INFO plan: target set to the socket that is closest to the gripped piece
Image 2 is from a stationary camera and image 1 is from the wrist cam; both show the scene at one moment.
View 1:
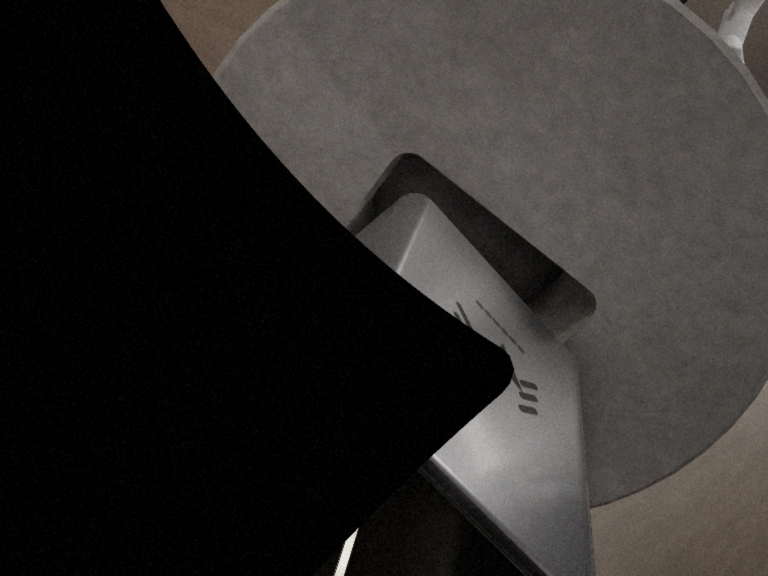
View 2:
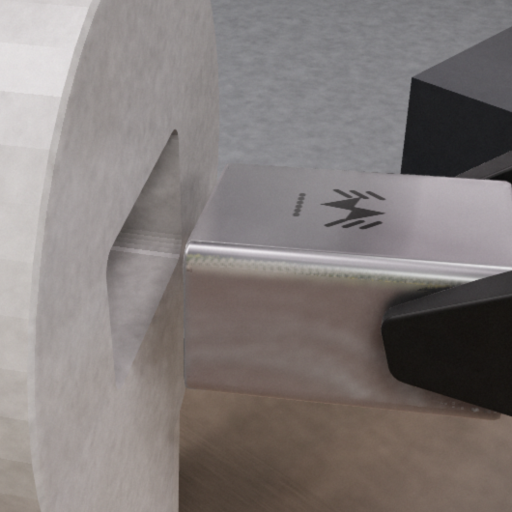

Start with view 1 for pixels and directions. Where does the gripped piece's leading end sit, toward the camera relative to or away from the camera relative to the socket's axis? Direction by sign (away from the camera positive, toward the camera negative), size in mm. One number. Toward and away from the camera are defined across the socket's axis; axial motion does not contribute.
+3.2
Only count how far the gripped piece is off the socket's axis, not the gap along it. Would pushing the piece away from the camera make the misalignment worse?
Yes
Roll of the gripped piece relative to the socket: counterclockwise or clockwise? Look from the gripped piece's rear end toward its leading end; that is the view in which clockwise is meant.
Clockwise
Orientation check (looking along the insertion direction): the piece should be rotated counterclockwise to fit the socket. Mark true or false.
True
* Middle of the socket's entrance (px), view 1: [454, 281]
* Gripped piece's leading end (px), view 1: [442, 322]
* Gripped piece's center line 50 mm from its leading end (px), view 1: [384, 548]
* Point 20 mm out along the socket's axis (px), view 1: [434, 334]
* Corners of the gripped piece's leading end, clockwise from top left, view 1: [303, 279], [417, 181], [586, 367], [463, 441]
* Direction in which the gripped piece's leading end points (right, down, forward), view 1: [0.20, -0.44, 0.88]
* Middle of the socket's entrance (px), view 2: [148, 255]
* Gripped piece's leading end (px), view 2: [205, 269]
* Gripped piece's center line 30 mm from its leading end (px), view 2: [376, 284]
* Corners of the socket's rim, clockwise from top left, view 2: [177, 121], [182, 251], [116, 398], [104, 260]
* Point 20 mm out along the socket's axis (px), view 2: [259, 269]
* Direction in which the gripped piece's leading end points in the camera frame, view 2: [-0.98, -0.10, 0.19]
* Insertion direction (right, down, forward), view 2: [-0.97, -0.14, 0.21]
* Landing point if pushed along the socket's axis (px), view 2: [151, 262]
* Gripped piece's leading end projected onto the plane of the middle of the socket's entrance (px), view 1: [452, 297]
